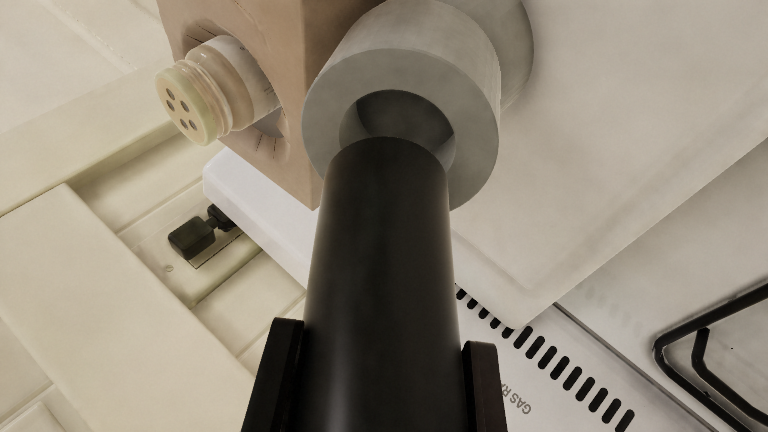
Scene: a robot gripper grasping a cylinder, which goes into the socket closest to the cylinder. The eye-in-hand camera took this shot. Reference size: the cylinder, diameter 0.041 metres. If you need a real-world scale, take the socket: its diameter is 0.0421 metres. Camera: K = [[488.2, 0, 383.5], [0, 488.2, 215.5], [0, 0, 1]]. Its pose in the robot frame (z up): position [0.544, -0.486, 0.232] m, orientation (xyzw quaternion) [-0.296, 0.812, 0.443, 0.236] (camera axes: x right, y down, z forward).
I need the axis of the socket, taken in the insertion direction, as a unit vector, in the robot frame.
[0.40, 0.31, -0.87]

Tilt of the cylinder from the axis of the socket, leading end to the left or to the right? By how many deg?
left, 9 degrees

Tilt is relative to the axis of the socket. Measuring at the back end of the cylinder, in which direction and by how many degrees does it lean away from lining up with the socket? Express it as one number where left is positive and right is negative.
-9°

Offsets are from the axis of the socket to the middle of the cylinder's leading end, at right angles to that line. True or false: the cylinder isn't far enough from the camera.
False

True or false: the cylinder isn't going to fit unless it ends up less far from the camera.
True

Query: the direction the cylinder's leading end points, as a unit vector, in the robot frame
[0.53, 0.33, -0.78]

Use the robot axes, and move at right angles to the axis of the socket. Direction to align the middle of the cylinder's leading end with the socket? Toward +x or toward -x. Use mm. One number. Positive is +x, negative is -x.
2.0

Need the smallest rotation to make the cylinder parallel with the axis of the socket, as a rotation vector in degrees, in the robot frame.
[-3, 9, 2]
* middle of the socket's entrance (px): (396, 144)
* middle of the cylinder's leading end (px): (385, 186)
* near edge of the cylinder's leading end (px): (402, 136)
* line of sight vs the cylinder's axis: 39 degrees
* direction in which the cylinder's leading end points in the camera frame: [0.03, -0.68, 0.73]
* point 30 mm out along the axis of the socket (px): (379, 196)
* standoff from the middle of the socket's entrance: 18.8 mm
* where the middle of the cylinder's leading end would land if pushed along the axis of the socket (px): (395, 155)
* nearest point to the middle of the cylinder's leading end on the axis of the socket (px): (386, 175)
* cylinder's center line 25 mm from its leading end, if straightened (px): (369, 237)
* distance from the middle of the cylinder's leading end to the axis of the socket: 4.7 mm
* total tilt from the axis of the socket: 9 degrees
